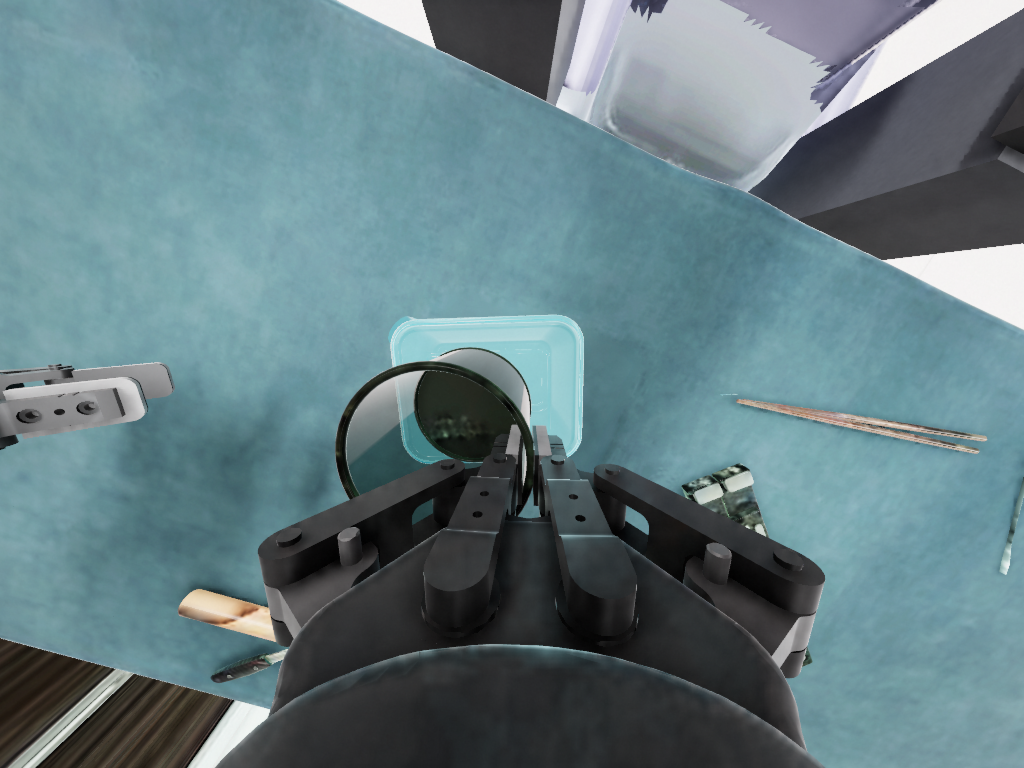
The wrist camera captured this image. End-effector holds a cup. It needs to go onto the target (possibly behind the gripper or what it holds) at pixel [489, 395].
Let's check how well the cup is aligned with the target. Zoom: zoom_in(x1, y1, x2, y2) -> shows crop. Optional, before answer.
zoom_in(330, 240, 610, 520)
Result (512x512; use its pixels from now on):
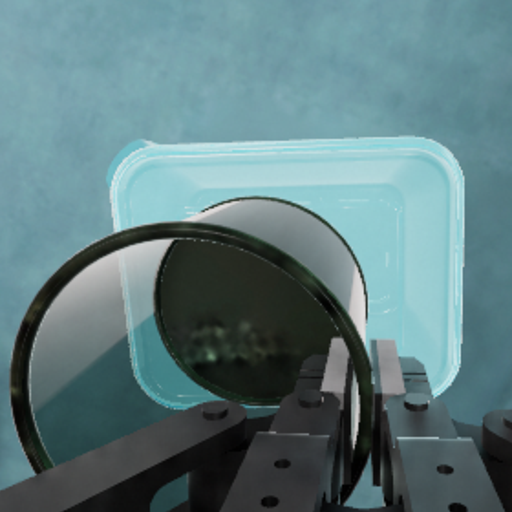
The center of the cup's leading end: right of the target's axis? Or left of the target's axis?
left
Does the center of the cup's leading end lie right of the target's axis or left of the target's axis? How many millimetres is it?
left, 9.6 mm
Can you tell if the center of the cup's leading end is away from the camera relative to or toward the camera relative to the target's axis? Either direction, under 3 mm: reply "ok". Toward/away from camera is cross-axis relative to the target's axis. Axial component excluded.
away
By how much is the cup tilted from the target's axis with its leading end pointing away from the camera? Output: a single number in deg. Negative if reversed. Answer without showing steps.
1
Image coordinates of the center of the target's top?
(291, 284)
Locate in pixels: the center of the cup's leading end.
(260, 303)
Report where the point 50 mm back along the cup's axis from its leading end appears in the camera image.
(230, 346)
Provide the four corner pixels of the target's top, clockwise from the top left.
(174, 209), (401, 201), (402, 355), (190, 362)
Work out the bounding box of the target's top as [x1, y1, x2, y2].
[174, 201, 402, 362]
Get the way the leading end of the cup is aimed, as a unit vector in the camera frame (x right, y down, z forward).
[0.06, -0.20, 0.98]
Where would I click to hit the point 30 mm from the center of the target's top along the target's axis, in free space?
(285, 307)
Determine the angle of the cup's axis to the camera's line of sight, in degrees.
19°
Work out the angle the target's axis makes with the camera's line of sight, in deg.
17°
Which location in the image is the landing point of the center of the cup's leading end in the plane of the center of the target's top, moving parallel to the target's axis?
(264, 294)
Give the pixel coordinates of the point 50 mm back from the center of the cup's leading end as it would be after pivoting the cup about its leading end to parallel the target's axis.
(240, 353)
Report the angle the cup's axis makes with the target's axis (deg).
4°
